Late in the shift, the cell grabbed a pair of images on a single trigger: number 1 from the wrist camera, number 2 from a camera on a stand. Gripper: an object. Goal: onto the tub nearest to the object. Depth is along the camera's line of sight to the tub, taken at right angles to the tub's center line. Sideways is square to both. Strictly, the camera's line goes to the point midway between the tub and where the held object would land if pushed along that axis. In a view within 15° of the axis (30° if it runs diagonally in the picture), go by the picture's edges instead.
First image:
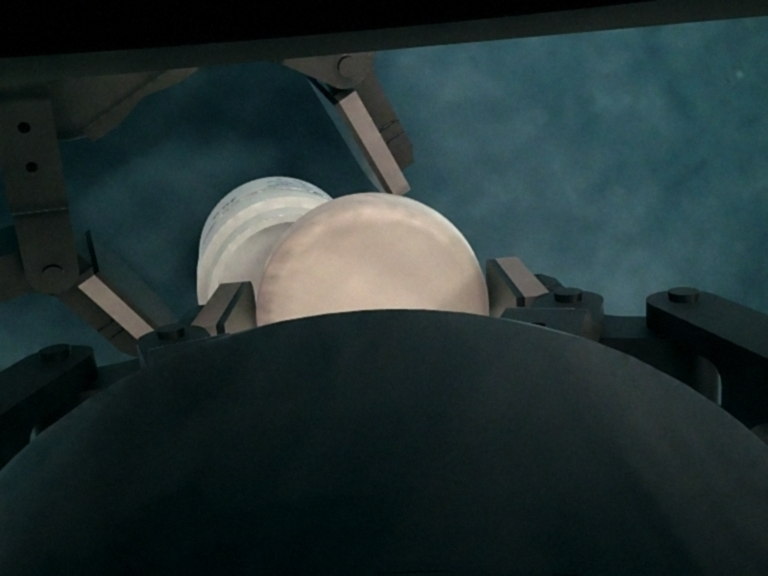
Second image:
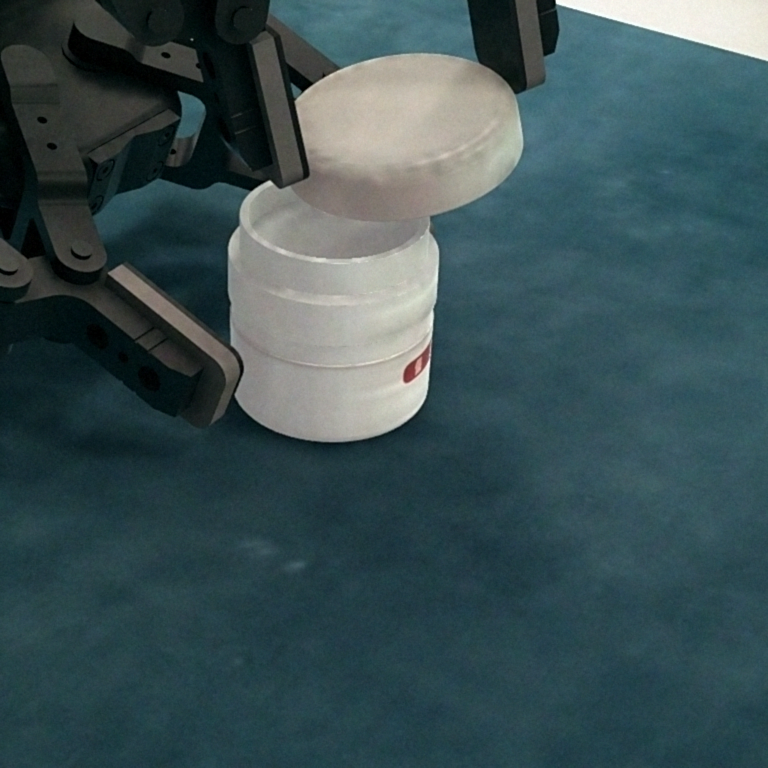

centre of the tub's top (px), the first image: (296, 298)
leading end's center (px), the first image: (372, 303)
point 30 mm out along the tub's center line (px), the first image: (312, 340)
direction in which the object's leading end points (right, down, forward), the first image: [-0.04, -0.30, 0.95]
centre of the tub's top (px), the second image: (334, 214)
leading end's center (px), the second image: (404, 155)
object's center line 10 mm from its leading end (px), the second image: (398, 118)
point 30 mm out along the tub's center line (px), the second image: (338, 97)
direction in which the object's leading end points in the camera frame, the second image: [0.13, 0.78, 0.61]
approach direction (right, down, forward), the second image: [-0.04, 0.83, 0.56]
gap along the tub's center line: 0.012 m
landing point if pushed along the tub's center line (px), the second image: (401, 200)
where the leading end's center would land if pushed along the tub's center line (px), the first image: (362, 289)
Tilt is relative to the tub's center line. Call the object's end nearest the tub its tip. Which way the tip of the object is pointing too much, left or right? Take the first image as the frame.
It points too much to the right.
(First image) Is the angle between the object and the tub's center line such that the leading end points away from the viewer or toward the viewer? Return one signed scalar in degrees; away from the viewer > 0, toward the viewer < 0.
5
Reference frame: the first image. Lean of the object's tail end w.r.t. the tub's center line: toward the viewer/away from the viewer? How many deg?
5° toward
